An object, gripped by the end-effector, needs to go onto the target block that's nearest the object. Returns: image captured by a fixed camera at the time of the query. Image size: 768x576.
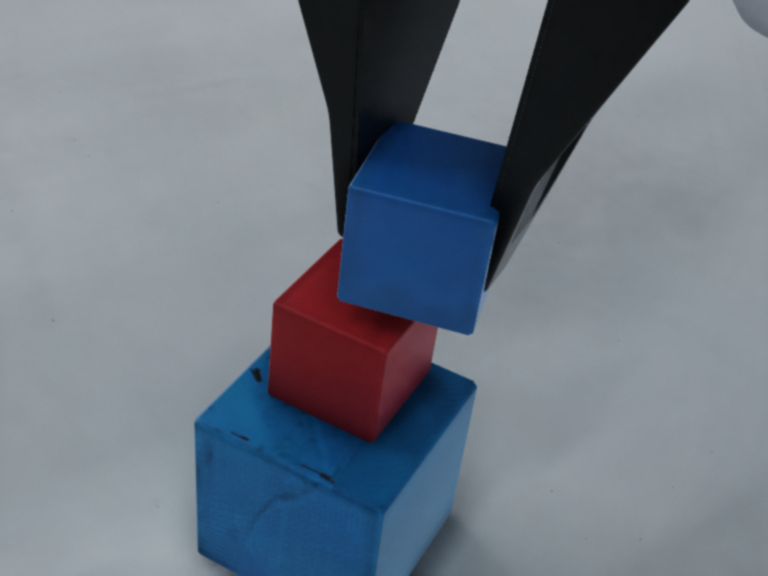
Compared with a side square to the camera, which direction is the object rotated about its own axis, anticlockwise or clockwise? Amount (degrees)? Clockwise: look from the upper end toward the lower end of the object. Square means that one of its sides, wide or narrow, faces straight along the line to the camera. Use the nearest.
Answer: clockwise, 10°

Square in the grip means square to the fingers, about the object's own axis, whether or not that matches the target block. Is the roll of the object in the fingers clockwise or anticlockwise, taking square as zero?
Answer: anticlockwise

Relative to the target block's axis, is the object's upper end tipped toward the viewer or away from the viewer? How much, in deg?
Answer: 0°

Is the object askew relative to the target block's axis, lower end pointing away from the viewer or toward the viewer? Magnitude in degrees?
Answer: 0°

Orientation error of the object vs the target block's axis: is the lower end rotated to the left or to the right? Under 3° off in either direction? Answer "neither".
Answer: neither

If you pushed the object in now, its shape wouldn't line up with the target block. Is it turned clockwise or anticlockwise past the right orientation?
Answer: It's turned anticlockwise past it.

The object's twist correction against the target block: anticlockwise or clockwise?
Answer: The twist correction is clockwise.

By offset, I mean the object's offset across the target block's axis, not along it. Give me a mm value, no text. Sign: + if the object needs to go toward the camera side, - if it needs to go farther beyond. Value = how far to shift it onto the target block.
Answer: -3.9

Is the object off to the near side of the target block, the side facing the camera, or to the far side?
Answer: near

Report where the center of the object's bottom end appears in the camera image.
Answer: (421, 279)

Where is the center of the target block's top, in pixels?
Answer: (362, 290)

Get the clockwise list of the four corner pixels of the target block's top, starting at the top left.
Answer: (270, 301), (340, 235), (448, 280), (386, 353)

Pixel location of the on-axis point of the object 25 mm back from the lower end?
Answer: (436, 182)

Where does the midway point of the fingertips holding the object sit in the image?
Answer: (416, 248)

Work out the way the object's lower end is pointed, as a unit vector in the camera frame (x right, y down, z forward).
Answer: [-0.10, 0.78, 0.62]

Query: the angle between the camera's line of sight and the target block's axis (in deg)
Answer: 51°

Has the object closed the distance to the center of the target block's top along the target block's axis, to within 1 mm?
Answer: no

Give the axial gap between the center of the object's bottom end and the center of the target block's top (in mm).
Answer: 8.3 mm

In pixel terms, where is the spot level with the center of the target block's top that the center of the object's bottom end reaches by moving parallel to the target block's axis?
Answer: (416, 309)

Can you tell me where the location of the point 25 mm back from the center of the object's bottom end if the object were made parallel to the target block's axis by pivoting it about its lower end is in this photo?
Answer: (436, 182)
